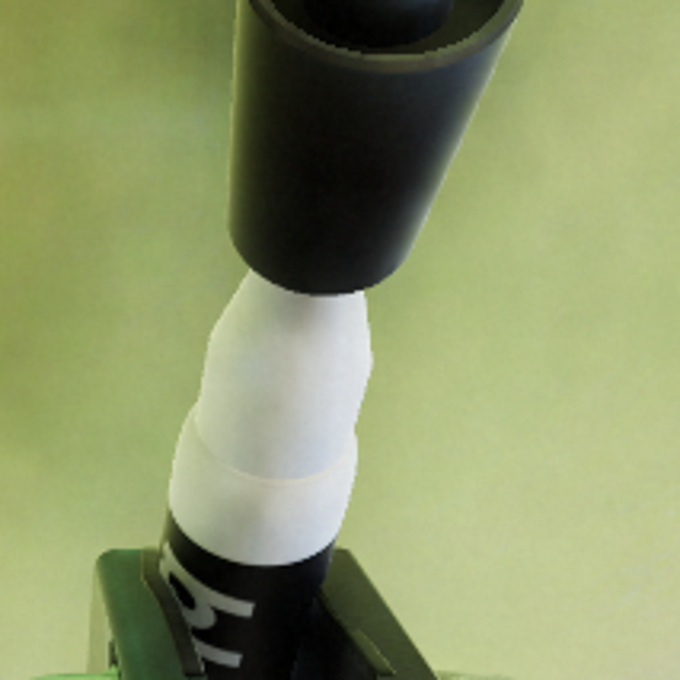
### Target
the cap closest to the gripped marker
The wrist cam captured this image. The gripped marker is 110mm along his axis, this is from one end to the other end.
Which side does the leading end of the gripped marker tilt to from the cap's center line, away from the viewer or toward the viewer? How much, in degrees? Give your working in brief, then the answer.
Leading end at [311, 256]
50 mm back along its center line: [223, 638]
If it were straight, that would be at [234, 571]
The difference has a component of 72.0 px toward the viewer
At about 7.7 px/mm, that's 72.0 / 7.7 = 9.4 mm
Its back end leans asin(9.4 / 50) = 11° that way, so its leading end points away from the viewer
Answer: 11° away

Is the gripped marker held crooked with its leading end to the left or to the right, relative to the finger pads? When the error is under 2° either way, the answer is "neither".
neither

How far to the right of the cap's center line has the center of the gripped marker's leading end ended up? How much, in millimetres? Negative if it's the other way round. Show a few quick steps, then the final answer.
Leading end at [311, 256], cap at [320, 222]
Gap along the axis ≈ 3.7 mm
Pushed straight in, it lands at [319, 224]
Its miss has a component of 0.4 px to the left
Scale that way ≈ 12.46 px/mm
Offset = 0.4 / 12.46 = 0.0 mm
Answer: 0.0
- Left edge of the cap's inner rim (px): [231, 206]
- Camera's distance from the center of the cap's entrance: 13.2 cm
